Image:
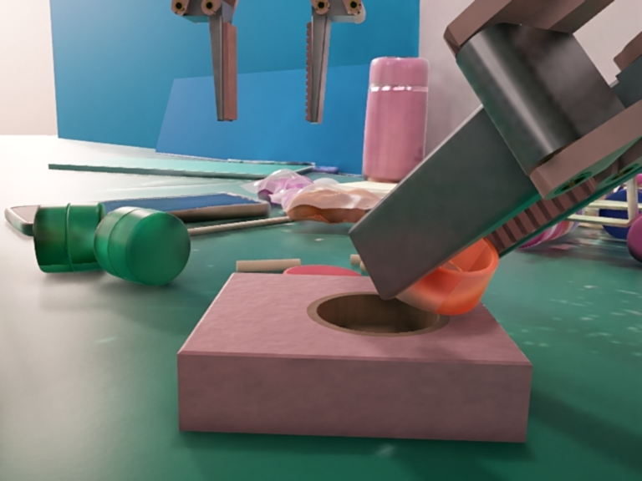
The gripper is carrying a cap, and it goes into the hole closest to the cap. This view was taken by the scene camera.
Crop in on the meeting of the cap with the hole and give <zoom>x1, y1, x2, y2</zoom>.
<zoom>210, 91, 600, 481</zoom>
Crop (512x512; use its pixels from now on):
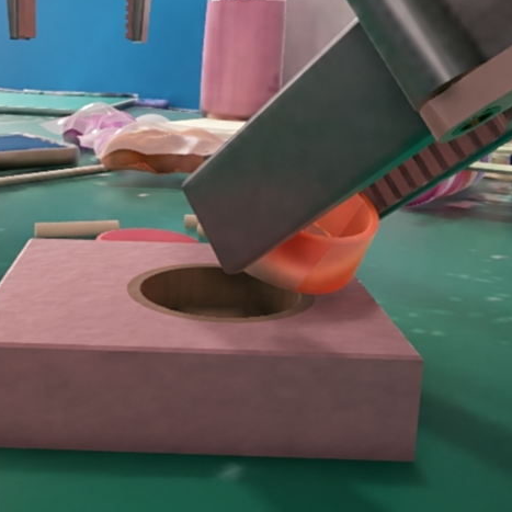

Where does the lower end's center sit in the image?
(279, 250)

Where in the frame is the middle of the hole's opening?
(219, 289)

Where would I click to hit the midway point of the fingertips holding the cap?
(283, 205)

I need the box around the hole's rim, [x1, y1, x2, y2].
[139, 266, 301, 317]

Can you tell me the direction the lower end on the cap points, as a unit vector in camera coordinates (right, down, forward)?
[-0.25, 0.85, 0.45]

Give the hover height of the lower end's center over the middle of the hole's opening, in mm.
7.1

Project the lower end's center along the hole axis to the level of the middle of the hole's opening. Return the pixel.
(277, 282)

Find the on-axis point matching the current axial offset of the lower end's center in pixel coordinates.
(220, 257)

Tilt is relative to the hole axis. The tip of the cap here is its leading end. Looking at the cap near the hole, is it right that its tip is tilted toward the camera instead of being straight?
No

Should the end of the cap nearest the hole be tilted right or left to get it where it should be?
right

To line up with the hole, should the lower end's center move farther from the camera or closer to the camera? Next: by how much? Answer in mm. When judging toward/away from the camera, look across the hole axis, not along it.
8.1 mm closer

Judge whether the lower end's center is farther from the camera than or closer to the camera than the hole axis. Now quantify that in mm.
8.1 mm farther
